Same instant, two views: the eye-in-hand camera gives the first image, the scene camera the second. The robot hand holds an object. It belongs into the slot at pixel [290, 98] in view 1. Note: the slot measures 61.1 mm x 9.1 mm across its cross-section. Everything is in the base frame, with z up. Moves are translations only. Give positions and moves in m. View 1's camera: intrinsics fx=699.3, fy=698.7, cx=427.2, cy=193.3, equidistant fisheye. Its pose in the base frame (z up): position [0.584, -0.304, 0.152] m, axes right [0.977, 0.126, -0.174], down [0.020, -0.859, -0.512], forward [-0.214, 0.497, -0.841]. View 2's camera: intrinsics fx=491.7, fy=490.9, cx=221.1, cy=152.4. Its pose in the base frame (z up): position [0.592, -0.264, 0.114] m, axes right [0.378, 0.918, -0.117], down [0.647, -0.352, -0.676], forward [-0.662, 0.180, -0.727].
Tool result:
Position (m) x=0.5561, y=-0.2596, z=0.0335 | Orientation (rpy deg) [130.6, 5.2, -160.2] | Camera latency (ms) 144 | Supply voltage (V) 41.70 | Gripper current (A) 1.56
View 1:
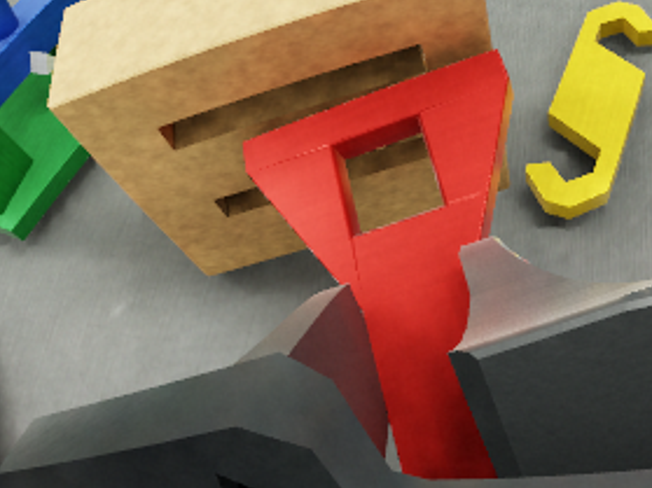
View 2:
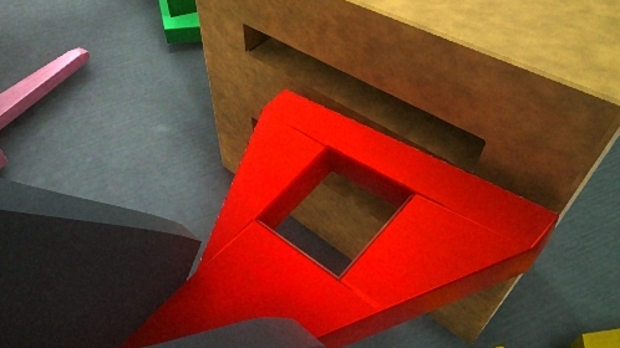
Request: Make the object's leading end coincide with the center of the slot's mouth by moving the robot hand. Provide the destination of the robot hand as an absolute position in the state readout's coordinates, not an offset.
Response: x=0.5396, y=-0.2622, z=0.0392
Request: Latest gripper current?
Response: 1.56 A
